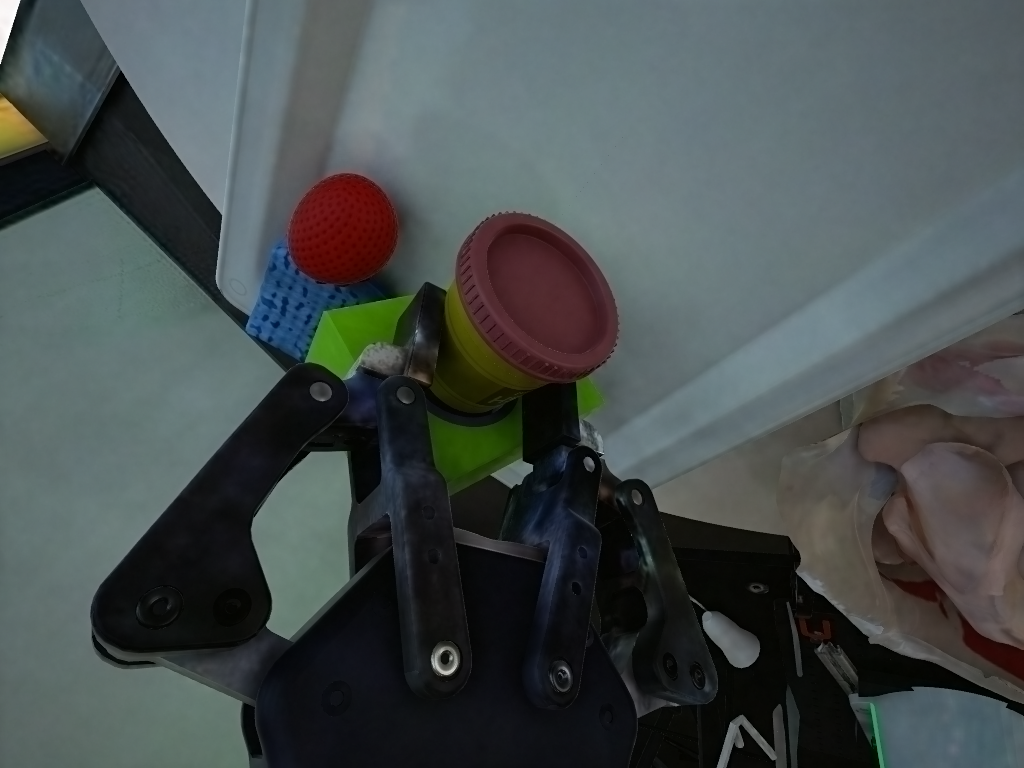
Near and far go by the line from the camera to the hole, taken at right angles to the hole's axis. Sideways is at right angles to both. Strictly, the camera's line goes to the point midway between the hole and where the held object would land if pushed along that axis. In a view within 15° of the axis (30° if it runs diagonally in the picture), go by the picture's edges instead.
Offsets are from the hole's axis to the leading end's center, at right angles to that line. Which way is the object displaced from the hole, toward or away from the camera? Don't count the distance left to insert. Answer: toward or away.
toward
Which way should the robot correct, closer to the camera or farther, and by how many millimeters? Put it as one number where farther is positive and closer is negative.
+1.7 mm
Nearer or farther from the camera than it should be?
nearer
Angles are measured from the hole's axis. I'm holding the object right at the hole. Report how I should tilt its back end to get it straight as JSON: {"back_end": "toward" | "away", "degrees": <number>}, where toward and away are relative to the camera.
{"back_end": "away", "degrees": 2.7}
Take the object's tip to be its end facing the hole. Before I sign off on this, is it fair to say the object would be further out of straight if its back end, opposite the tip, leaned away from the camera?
No
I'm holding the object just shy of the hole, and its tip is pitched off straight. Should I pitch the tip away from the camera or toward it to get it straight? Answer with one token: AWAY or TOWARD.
TOWARD
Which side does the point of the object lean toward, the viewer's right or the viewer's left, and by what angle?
The viewer's left, 5.4°
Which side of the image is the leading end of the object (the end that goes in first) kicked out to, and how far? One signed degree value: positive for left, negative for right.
5.4°
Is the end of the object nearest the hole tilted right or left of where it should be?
left
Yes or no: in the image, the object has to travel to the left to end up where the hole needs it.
Yes
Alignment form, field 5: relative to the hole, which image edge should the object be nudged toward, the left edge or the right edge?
Left edge
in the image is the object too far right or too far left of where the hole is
too far right
